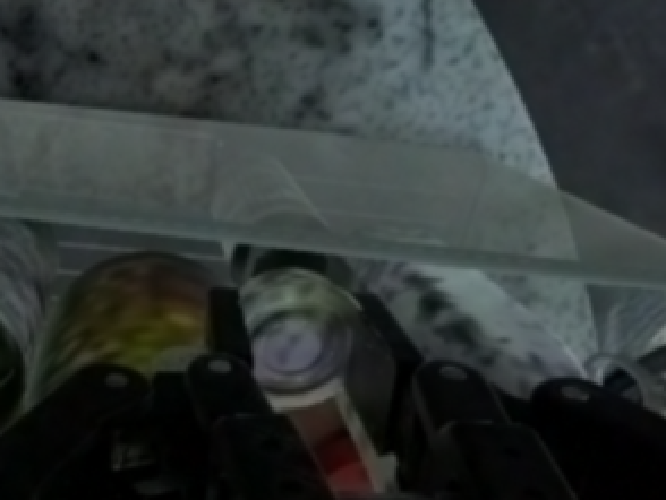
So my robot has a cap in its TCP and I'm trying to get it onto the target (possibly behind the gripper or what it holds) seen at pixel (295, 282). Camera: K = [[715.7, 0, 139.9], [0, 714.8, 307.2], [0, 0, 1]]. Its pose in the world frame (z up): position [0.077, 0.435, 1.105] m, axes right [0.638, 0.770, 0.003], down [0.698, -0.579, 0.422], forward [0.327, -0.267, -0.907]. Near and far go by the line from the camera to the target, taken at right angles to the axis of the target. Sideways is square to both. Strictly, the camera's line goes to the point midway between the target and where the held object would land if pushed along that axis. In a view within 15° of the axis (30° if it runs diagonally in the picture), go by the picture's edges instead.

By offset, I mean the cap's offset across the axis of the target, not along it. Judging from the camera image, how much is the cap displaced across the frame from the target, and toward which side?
6.1 mm toward the left
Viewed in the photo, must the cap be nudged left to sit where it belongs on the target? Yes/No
No
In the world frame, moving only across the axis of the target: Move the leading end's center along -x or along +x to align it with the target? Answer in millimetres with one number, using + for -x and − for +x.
+2.8
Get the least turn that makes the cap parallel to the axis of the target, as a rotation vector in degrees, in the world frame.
[-6, -5, 0]
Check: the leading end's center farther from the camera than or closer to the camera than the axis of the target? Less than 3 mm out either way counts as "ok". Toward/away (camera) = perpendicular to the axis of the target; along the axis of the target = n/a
Farther
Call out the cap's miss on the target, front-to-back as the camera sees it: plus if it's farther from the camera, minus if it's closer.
+4.2 mm
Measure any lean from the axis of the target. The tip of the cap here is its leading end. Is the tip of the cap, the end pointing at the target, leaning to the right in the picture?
Yes
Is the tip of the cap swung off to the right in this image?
Yes.
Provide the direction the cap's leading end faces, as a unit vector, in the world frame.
[-0.09, 0.10, -0.99]
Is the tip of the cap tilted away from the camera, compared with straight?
No
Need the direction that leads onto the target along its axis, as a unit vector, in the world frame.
[0.00, 0.00, -1.00]
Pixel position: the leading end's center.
(283,318)
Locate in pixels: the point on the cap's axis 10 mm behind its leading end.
(290,342)
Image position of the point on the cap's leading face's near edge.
(261,272)
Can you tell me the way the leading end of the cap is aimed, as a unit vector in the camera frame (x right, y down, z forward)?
[0.02, -0.54, 0.84]
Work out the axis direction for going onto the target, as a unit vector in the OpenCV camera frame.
[0.00, -0.42, 0.91]
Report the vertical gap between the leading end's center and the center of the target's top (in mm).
6.6 mm
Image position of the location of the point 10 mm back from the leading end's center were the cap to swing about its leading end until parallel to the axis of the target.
(292,337)
